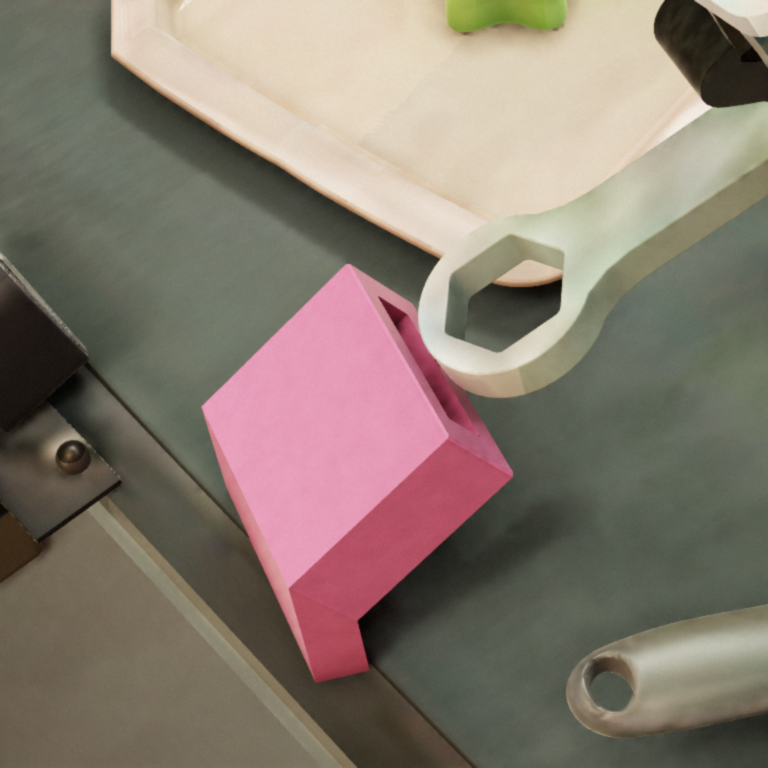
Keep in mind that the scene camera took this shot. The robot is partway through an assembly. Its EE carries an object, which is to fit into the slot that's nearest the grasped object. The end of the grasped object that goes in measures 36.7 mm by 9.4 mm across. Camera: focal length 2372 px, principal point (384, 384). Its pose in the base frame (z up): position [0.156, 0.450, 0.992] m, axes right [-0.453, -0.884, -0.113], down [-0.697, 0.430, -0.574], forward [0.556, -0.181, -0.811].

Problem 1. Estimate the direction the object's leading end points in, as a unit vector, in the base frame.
[0.05, 0.95, -0.31]
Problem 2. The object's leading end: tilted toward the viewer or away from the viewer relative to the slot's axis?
toward
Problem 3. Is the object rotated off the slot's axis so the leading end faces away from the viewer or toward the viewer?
toward
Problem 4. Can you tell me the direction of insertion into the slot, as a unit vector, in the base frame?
[0.00, 0.85, -0.52]
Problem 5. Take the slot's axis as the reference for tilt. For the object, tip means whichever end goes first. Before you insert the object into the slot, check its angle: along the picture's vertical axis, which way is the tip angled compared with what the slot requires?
Up
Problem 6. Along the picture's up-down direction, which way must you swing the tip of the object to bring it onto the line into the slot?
Downward
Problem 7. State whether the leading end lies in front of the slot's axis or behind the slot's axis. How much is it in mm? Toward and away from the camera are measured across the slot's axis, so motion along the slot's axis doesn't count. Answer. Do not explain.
0 mm
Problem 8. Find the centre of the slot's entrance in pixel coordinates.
(427, 364)
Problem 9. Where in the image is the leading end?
(434, 357)
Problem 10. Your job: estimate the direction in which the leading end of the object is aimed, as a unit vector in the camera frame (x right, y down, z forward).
[-0.83, 0.55, 0.10]
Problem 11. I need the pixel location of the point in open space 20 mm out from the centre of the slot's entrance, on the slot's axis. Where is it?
(500, 295)
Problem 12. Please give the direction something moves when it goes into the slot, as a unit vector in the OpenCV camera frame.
[-0.69, 0.67, 0.27]
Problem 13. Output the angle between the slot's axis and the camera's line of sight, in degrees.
75°
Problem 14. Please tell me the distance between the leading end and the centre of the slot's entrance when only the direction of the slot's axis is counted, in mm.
2 mm
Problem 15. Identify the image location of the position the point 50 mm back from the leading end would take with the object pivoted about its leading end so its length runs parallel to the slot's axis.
(619, 181)
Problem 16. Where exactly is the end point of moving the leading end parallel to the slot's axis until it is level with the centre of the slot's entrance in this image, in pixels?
(427, 364)
